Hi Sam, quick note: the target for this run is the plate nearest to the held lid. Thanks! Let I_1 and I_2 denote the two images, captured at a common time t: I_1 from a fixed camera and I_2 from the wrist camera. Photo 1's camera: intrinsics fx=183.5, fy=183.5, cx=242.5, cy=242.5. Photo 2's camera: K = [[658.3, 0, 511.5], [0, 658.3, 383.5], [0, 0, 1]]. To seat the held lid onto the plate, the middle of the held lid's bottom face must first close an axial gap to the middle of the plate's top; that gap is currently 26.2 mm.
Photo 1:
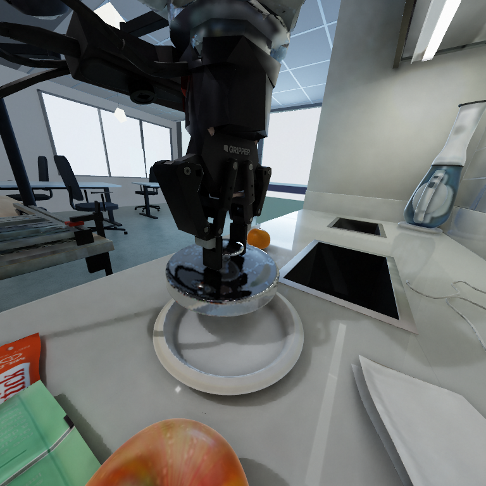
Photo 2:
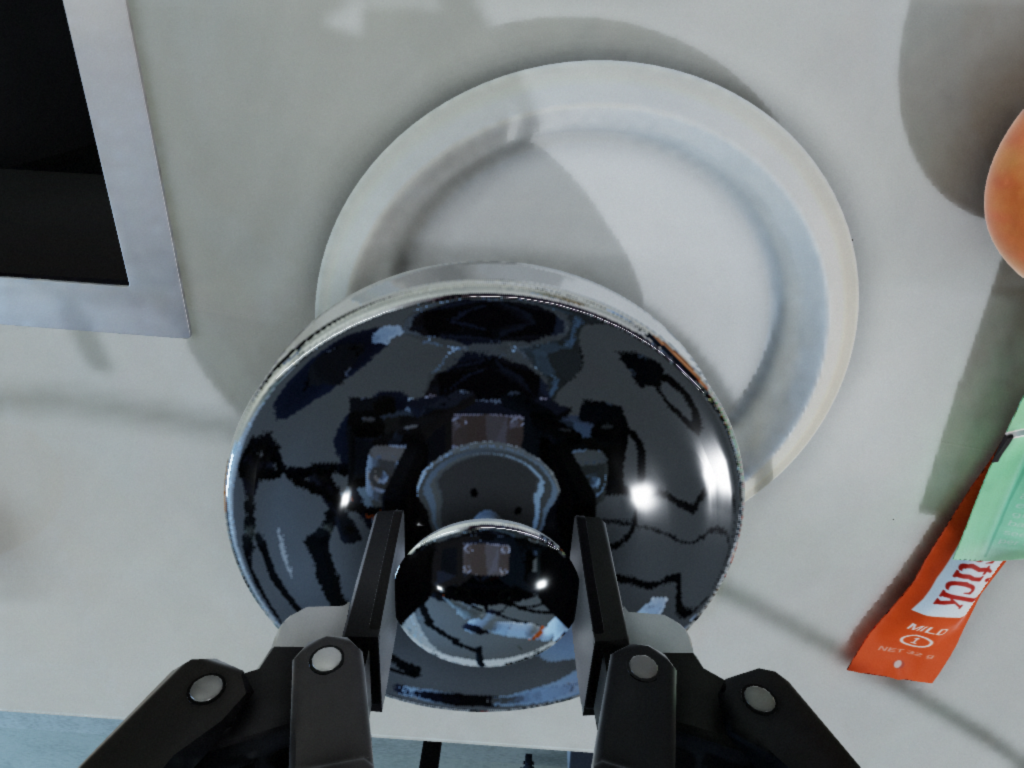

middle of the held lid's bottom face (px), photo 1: (223, 275)
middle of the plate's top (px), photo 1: (231, 313)
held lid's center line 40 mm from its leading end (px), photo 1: (225, 245)
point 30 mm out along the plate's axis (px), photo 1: (233, 290)
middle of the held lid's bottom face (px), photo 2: (487, 494)
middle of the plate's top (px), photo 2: (577, 357)
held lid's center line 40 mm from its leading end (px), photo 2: (486, 600)
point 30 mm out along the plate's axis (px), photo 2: (582, 412)
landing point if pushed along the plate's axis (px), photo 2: (493, 440)
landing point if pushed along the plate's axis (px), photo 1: (223, 293)
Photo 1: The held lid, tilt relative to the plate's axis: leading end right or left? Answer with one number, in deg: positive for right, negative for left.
-1
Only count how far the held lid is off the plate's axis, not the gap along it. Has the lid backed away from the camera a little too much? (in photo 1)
Yes
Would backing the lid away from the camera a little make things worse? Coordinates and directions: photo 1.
Yes
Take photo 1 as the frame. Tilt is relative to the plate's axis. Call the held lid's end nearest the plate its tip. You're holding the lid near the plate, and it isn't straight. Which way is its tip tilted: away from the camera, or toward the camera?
away
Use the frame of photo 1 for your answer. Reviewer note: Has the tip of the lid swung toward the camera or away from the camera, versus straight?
The tip has swung 5° away from the camera.
